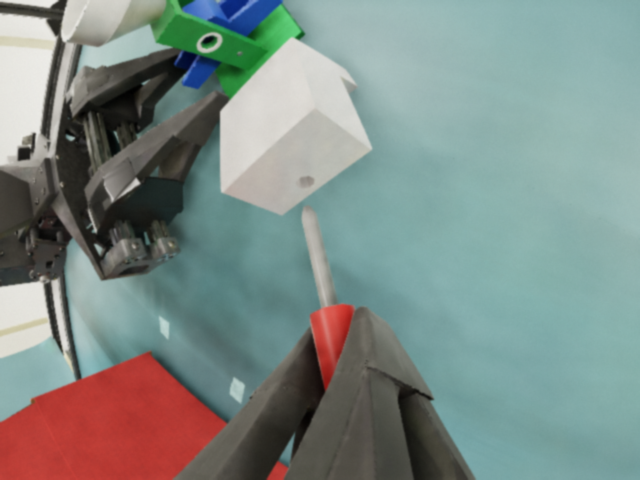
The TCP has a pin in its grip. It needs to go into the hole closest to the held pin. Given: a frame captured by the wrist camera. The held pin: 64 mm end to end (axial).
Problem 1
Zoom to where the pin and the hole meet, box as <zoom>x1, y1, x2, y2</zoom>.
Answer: <zoom>230, 160, 380, 310</zoom>
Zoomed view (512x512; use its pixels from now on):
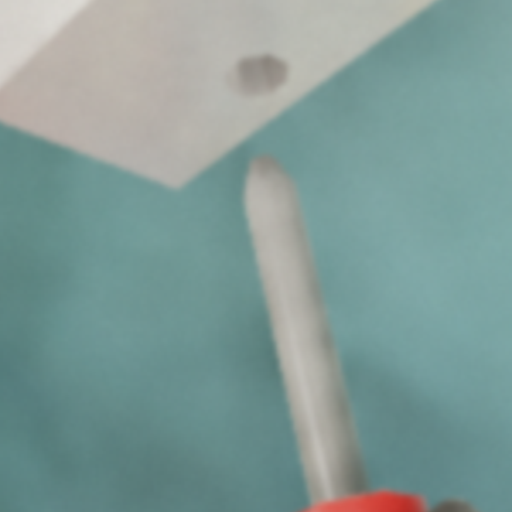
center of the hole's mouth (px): x=256, y=76
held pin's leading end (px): x=262, y=160
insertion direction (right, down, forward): [-0.20, -0.86, 0.47]
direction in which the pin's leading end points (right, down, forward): [-0.21, -0.85, 0.49]
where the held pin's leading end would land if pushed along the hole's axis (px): x=250, y=104
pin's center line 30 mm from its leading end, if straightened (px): x=324, y=437
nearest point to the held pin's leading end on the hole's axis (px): x=269, y=133
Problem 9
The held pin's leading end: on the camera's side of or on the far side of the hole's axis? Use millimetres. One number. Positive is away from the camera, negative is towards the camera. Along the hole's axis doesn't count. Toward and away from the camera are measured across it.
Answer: +4
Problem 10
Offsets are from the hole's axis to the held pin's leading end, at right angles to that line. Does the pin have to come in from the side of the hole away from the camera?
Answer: Yes
